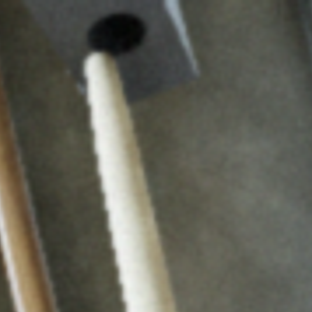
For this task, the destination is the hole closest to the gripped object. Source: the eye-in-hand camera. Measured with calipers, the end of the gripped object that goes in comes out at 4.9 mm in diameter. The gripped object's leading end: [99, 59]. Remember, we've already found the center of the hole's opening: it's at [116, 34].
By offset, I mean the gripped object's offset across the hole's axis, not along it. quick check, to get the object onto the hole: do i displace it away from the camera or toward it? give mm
toward the camera, 3 mm
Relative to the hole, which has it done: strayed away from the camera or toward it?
away
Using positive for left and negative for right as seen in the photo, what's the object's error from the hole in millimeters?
+3 mm
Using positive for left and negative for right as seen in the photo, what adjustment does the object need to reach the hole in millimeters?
-3 mm
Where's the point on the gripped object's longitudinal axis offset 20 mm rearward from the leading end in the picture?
[118, 156]
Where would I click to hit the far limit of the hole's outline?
[120, 54]
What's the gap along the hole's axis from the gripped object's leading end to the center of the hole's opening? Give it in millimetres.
1 mm
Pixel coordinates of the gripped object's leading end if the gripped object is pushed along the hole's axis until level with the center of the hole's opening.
[98, 55]
